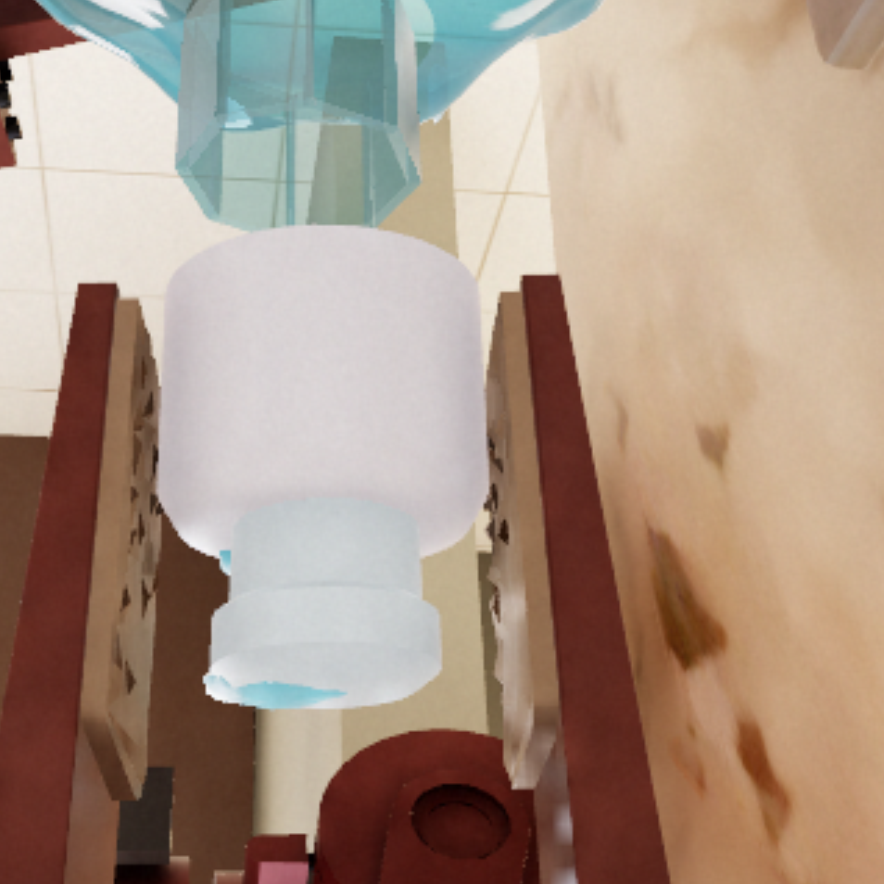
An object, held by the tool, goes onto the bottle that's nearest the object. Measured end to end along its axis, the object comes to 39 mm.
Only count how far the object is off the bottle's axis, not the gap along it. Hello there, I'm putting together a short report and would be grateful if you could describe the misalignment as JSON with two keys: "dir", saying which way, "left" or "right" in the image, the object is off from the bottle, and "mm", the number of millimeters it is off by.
{"dir": "right", "mm": 2.4}

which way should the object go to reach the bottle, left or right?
left

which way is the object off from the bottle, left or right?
right

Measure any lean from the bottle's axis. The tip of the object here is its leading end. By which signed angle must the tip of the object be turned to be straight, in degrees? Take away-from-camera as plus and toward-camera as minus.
+4°

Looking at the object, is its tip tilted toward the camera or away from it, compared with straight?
toward
